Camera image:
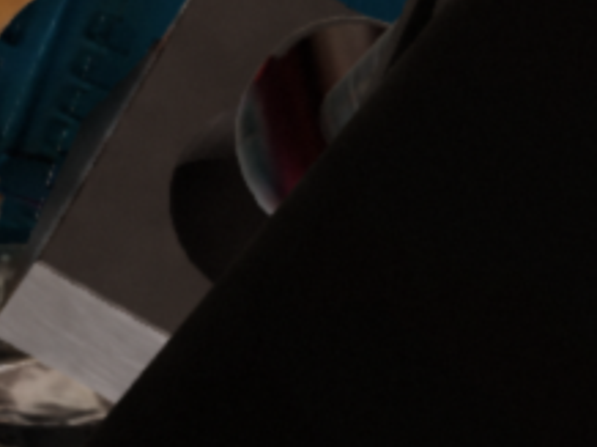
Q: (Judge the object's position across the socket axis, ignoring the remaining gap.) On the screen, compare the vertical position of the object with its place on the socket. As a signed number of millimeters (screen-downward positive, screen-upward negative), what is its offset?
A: +5.2 mm
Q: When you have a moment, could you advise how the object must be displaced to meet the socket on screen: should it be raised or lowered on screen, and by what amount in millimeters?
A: Raised, 5.2 mm
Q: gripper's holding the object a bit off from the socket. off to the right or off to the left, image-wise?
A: to the left
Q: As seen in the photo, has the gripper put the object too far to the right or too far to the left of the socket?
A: It has put it too far to the left.
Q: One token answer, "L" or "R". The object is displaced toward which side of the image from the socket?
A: L
